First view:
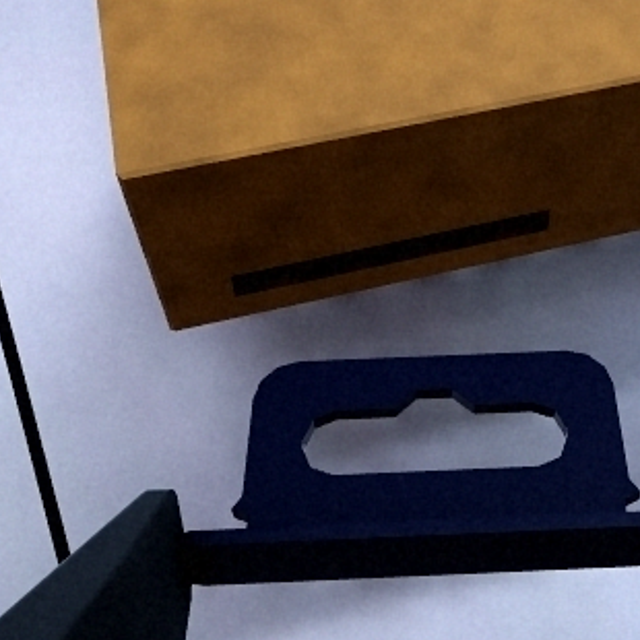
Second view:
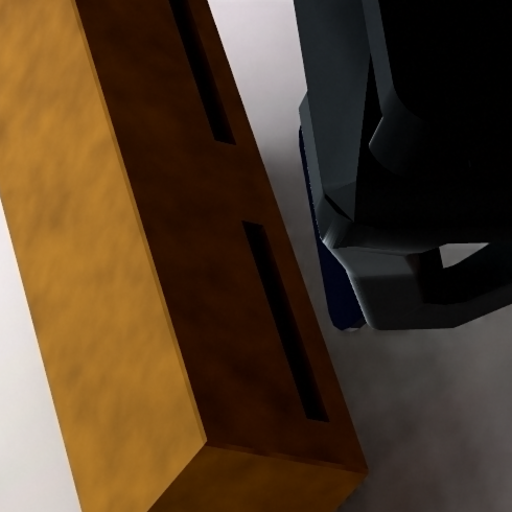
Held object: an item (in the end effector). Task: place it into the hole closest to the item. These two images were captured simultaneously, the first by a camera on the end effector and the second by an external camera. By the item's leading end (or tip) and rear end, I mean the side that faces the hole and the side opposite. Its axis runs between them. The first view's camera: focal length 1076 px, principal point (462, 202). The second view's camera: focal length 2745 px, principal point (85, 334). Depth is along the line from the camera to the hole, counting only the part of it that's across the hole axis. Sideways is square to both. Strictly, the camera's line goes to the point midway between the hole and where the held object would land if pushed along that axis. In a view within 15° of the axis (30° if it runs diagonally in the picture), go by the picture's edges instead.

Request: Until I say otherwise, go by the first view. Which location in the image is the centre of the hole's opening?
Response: (395, 252)
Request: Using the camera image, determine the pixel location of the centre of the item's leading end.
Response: (433, 360)
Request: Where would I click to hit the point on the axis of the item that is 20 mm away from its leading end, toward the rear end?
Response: (437, 517)
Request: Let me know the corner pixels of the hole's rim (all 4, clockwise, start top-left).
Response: (229, 276), (550, 209), (547, 230), (234, 297)
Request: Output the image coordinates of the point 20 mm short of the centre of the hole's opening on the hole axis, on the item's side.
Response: (433, 378)
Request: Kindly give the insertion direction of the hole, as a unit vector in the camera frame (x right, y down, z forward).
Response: [-0.27, -0.75, 0.60]
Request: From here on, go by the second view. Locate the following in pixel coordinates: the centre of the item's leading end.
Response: (318, 229)
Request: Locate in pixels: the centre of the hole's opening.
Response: (284, 318)
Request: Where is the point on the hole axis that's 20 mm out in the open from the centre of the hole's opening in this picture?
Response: (349, 242)
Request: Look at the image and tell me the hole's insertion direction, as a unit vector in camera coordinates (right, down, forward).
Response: [-0.48, 0.62, 0.61]
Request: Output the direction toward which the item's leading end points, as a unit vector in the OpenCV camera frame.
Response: [-0.44, 0.44, 0.78]
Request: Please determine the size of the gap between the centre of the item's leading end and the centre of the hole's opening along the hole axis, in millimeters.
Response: 21.8 mm
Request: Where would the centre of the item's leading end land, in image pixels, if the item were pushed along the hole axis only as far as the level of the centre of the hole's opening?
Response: (248, 313)
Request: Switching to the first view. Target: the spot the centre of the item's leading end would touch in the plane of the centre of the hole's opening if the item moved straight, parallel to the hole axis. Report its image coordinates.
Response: (389, 218)
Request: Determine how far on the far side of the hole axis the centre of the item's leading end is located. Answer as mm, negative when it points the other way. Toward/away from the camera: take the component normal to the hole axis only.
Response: -7.6
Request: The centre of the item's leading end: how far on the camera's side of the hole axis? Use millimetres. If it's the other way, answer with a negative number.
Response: 7.6
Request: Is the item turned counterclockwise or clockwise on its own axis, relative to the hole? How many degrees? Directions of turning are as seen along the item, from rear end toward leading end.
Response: counterclockwise, 1 degree
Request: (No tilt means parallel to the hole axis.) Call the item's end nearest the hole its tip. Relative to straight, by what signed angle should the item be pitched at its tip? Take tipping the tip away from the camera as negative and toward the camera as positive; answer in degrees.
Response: +7°
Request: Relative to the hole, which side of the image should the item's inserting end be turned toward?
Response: Left
